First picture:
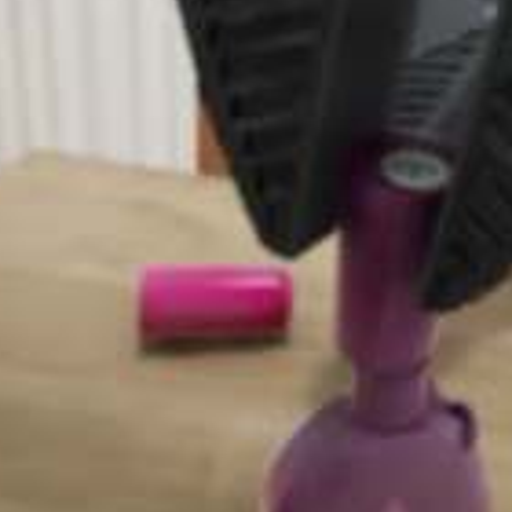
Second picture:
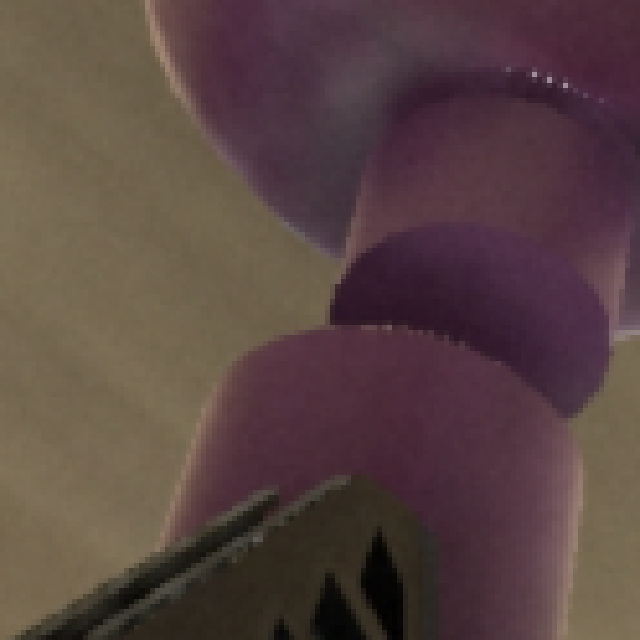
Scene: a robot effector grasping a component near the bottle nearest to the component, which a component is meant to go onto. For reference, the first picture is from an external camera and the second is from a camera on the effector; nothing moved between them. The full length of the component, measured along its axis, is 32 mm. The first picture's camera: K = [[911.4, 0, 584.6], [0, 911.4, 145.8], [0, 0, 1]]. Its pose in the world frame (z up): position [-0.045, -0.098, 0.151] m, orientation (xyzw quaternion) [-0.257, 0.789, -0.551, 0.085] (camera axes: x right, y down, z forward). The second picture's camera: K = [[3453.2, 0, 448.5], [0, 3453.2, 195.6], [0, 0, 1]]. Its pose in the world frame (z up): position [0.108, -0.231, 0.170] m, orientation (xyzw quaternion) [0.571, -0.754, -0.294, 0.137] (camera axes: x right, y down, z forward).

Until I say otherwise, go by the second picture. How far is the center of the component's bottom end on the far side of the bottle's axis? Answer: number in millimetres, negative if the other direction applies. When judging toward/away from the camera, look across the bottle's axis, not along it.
1.5
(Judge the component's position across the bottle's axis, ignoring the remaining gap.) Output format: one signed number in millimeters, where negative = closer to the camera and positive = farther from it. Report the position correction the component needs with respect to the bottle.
-1.5
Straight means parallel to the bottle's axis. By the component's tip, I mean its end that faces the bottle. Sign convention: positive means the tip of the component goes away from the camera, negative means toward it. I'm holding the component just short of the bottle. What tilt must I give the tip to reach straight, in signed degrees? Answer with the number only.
9
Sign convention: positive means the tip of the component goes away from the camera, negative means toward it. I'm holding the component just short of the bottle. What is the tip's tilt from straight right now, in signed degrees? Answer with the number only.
-9
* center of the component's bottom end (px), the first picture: (384, 336)
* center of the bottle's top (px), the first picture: (391, 359)
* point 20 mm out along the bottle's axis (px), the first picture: (400, 245)
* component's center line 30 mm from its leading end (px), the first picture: (409, 170)
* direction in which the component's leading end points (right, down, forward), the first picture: [-0.22, 0.84, 0.50]
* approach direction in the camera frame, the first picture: [-0.15, 0.91, 0.38]
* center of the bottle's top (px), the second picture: (470, 335)
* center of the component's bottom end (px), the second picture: (394, 445)
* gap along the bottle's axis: 5.6 mm
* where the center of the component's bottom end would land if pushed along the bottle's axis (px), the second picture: (414, 354)
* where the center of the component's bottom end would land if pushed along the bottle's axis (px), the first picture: (382, 367)
